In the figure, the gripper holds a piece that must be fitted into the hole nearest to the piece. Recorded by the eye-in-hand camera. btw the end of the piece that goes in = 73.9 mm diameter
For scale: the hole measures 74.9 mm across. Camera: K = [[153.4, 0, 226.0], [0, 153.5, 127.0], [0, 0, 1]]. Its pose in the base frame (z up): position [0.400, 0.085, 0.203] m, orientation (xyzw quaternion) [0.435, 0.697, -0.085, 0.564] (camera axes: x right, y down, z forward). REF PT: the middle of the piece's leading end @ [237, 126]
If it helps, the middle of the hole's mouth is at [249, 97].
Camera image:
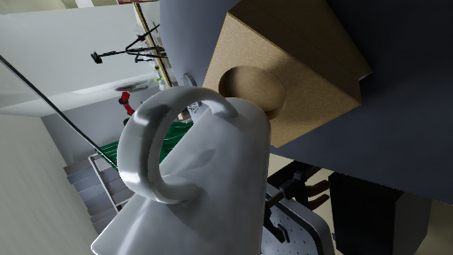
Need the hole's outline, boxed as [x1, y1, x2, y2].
[218, 65, 286, 121]

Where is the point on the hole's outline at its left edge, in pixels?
[218, 83]

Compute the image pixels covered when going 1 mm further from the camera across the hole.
0.7

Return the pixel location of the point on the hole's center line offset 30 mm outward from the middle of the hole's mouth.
[240, 117]

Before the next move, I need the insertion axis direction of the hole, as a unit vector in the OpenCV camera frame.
[0.39, -0.74, 0.55]

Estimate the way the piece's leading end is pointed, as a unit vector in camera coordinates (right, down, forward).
[0.32, -0.64, 0.70]

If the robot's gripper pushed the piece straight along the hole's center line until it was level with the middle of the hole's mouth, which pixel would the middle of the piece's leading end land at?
[245, 107]

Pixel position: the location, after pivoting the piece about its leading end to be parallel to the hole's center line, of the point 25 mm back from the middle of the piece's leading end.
[228, 144]

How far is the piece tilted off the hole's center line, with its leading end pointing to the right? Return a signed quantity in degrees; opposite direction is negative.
-2

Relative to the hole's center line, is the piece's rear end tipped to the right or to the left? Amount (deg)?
2° right

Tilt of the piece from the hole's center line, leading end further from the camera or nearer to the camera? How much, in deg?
11° further

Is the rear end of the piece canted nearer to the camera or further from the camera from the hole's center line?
nearer

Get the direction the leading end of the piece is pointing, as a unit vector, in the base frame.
[0.05, -0.65, -0.76]

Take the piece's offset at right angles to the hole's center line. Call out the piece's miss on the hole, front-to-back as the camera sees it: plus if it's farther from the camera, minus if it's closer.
+16 mm

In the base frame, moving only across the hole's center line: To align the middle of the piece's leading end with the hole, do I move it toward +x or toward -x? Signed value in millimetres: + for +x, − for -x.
-16

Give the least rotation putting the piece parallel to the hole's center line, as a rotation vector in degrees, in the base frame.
[4, 8, -6]
